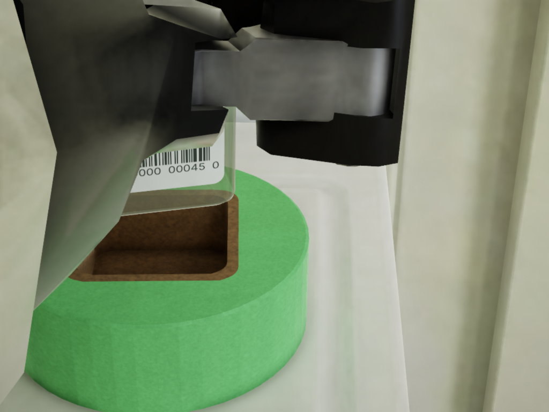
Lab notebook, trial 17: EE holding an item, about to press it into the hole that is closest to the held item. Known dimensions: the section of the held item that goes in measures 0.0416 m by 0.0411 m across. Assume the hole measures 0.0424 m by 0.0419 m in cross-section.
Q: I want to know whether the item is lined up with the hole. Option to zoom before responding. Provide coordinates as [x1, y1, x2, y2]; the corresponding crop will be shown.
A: [0, 90, 320, 410]
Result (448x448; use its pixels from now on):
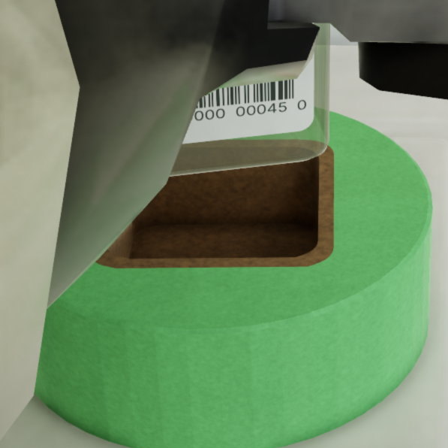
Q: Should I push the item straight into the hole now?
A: No. Turn the item 13.6° clockwise, as seen from its upper end. Then push it straight in.
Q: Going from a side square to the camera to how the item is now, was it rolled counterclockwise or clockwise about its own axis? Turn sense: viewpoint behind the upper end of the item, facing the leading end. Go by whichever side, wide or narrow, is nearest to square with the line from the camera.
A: Counterclockwise
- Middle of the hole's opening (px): (217, 199)
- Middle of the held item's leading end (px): (211, 125)
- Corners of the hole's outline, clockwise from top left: (128, 147), (319, 146), (317, 257), (103, 258)
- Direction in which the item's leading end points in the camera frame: [-0.02, 0.87, 0.50]
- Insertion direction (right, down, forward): [-0.01, 0.85, 0.52]
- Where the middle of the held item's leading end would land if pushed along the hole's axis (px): (216, 199)
